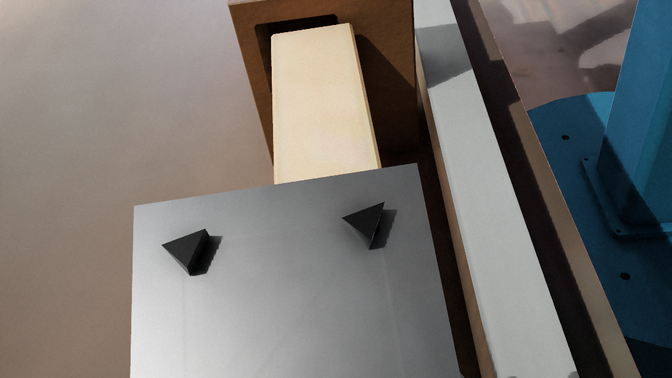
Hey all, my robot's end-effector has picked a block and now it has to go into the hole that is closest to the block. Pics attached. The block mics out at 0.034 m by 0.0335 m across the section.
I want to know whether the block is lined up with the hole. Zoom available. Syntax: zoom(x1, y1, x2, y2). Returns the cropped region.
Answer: zoom(180, 0, 450, 270)
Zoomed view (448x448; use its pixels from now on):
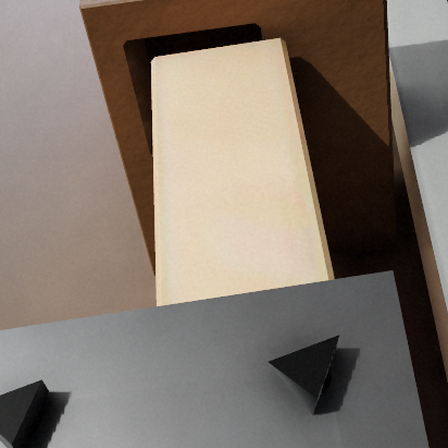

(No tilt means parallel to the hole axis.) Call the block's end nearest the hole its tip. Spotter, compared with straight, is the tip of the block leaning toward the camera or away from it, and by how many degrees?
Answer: Toward the camera, 2°

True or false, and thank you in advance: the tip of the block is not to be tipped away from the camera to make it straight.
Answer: False

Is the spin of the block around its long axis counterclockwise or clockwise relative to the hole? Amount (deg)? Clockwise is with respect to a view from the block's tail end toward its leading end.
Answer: Clockwise, 1°

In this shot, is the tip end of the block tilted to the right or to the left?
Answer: It's tilted to the left.

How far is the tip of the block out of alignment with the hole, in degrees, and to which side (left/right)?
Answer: 4 degrees, left

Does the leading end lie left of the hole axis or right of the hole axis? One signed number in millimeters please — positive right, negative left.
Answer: +6.3

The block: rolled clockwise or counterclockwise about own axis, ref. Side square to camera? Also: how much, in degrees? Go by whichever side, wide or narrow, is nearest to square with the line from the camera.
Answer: Counterclockwise, 2°
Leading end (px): [226, 103]
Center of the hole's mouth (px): [202, 93]
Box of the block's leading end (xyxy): [149, 35, 296, 165]
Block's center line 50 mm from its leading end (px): [241, 231]
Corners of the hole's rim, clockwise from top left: [121, 41], [259, 22], [276, 141], [151, 157]
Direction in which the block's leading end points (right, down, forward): [-0.09, -0.72, 0.69]
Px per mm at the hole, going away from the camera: 3.4
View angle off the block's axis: 34°
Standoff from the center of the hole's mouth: 2.8 mm
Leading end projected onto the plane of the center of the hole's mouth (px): [226, 98]
